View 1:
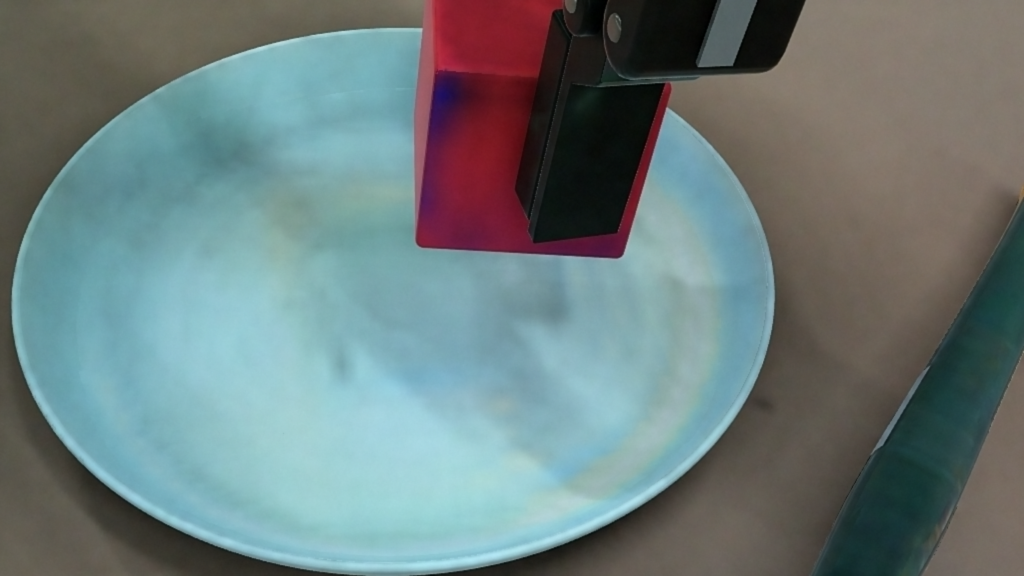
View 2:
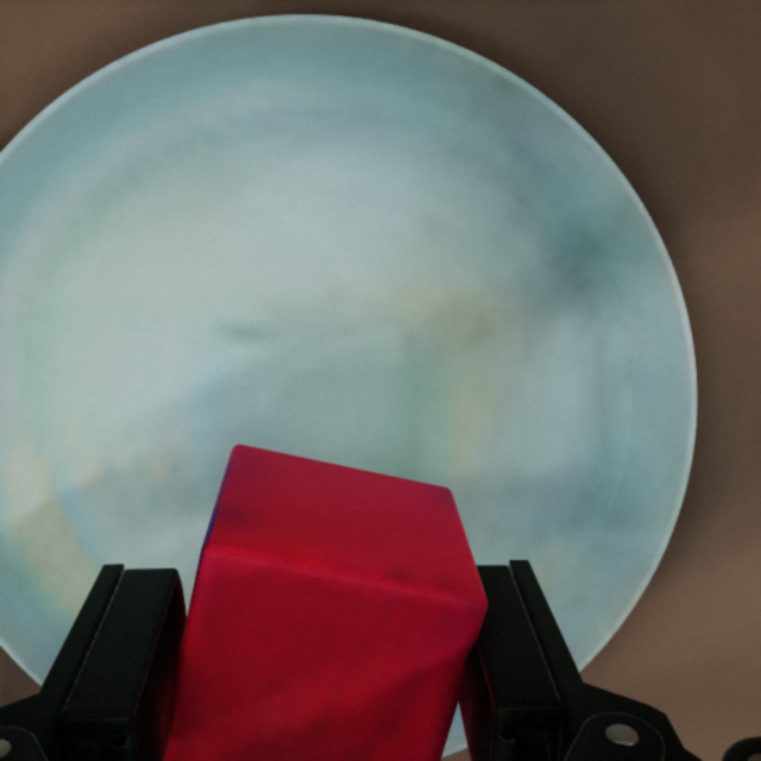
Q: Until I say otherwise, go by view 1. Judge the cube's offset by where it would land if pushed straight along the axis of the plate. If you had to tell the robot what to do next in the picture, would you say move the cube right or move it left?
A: I'd say move it left.
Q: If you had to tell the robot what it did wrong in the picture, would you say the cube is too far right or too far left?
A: I'd say it's too far right.
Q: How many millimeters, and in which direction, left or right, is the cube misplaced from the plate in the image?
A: 26.9 mm, right
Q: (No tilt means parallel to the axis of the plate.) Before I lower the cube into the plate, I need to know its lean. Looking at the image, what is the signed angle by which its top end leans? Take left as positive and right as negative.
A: -5°
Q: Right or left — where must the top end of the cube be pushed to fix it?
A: It must be pushed to the left.
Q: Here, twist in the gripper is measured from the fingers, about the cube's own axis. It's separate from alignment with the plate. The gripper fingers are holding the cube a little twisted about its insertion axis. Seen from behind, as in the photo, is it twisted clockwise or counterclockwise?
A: Clockwise
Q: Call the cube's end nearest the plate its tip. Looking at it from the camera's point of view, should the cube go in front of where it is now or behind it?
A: front
